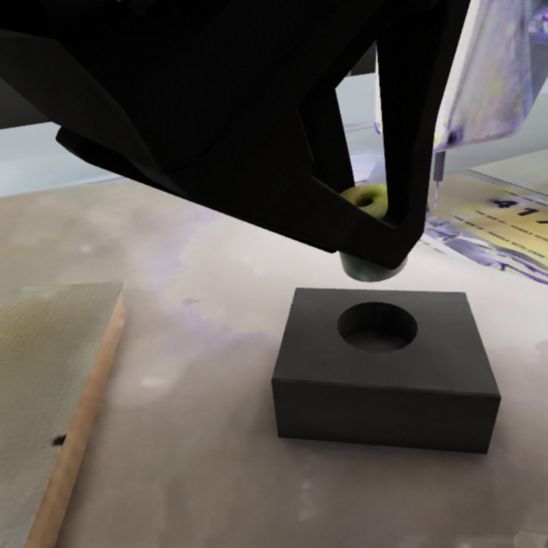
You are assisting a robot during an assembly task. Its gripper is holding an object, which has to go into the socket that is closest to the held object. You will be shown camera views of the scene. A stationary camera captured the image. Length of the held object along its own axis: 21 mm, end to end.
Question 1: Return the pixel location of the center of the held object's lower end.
x=374, y=260

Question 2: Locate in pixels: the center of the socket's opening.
x=376, y=325

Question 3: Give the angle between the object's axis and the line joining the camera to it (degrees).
52°

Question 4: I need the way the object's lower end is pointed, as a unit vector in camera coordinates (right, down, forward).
[0.27, 0.76, 0.59]

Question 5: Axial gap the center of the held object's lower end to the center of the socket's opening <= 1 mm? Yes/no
no

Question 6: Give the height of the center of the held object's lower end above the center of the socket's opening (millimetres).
23 mm

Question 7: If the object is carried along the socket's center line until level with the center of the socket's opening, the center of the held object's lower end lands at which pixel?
x=372, y=321

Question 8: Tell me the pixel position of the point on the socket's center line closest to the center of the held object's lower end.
x=379, y=263

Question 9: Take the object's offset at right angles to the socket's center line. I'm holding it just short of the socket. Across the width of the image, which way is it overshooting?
To the left.

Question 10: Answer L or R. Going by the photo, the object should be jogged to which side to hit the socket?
R

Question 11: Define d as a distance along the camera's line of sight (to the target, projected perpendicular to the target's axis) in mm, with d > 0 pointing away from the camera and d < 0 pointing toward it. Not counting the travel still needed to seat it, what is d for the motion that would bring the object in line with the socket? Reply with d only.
-2

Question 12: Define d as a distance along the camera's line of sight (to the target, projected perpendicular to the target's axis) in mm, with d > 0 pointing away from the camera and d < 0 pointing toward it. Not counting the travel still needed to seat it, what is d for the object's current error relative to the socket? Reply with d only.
2

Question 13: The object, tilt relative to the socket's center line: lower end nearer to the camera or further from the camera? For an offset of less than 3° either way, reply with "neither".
further
